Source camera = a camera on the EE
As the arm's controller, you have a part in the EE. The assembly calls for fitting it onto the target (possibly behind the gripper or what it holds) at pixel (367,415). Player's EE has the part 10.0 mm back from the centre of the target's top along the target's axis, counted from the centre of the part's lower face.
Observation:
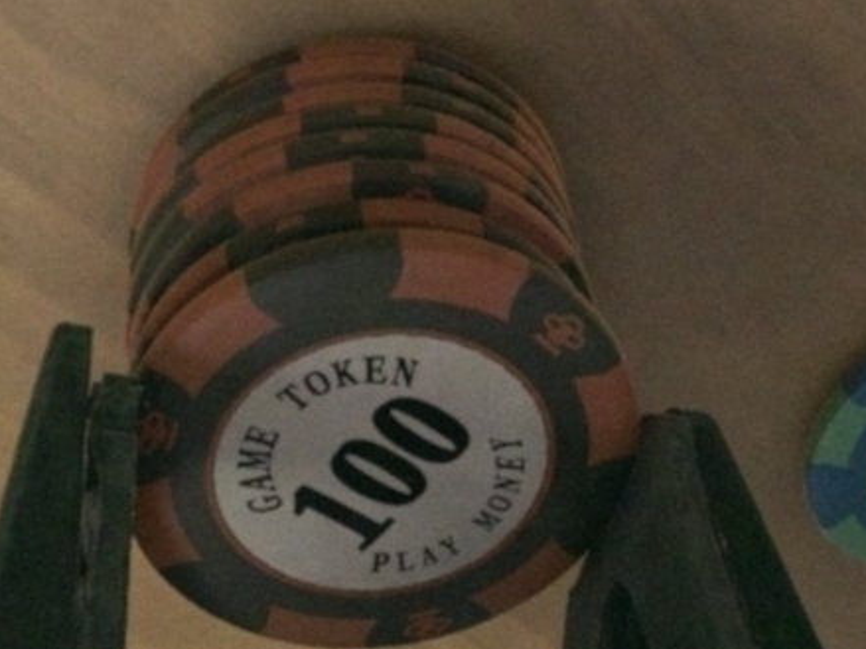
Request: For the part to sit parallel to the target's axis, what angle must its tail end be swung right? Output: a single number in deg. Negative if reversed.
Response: -1

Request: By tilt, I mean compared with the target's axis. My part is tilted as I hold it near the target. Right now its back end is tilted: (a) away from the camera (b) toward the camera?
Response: b

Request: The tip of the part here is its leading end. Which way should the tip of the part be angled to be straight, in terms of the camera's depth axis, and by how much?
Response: Toward the camera, 4°

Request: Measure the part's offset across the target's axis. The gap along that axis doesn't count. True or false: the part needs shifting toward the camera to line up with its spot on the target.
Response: False
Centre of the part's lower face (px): [377, 443]
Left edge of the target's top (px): [128, 451]
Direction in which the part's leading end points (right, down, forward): [-0.13, -0.65, 0.75]
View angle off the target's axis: 43°
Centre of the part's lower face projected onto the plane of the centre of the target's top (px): [364, 357]
